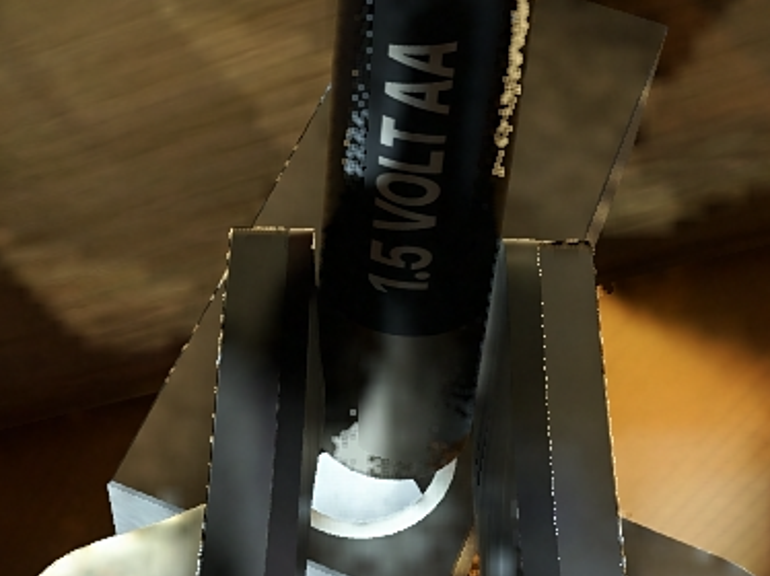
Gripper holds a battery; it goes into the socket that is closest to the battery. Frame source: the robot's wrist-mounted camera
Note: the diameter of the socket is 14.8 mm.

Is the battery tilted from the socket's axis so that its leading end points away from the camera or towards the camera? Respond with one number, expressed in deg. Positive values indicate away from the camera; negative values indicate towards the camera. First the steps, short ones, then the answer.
If it were straight, the battery would be seen about 29° from end-on
It's seen about 43° from end-on
Its rear end leans 43 - 29 = 14° away from the camera, so its leading end points towards the camera
So: -14
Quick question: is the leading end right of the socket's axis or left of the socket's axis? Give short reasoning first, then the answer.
Leading end at [388, 433], socket at [358, 446]
Gap along the axis ≈ 3.8 mm
Pushed straight in, it lands at [386, 453]
Its miss has a component of 28.5 px right
Scale that way ≈ 11.09 px/mm
Offset = 28.5 / 11.09 = 2.6 mm
So: Right
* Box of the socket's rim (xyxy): [276, 376, 439, 521]
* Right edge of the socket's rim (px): [439, 456]
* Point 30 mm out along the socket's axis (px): [376, 257]
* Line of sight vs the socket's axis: 28 deg
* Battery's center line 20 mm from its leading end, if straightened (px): [404, 309]
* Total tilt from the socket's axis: 15 deg
